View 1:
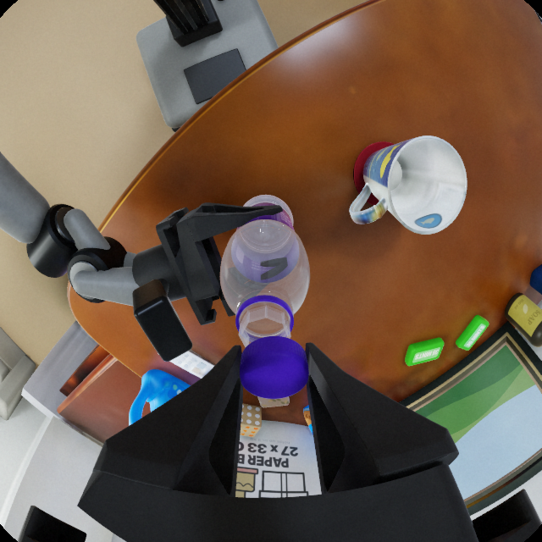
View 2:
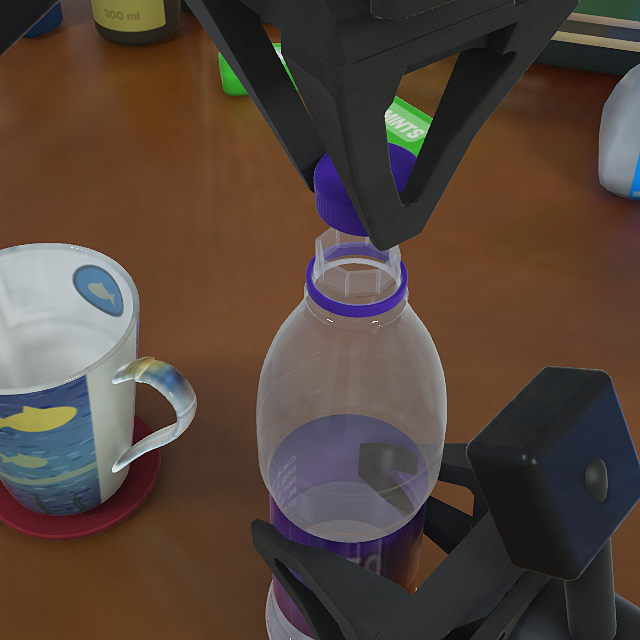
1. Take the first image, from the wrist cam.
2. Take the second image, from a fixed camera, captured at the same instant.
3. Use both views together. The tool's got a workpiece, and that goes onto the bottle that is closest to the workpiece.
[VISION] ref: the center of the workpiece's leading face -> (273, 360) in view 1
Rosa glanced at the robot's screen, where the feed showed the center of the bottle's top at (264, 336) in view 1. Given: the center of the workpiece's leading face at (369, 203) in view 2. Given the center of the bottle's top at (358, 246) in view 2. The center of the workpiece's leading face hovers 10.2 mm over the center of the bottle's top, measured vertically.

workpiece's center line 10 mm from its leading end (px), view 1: (274, 377)
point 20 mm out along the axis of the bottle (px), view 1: (264, 368)
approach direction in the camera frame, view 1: [-0.02, -0.45, 0.89]
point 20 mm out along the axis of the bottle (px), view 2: (361, 188)
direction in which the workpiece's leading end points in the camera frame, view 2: [0.03, 0.71, 0.71]
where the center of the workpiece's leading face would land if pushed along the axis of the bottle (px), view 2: (367, 232)
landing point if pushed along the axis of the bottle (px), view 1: (273, 345)
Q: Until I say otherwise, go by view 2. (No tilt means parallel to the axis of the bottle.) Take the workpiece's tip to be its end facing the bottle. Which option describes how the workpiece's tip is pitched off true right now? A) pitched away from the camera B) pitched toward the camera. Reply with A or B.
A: A
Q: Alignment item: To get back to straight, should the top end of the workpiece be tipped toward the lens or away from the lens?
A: The top end should be tipped 2° away from the lens.
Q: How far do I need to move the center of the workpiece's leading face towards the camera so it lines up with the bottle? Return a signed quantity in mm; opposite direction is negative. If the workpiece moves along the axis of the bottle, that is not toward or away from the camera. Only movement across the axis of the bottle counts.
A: 6.7
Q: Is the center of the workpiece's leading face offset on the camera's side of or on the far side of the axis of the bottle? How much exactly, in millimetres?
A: far side, 6.7 mm
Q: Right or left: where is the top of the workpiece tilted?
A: left
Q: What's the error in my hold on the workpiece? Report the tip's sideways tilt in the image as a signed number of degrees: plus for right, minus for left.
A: 2°
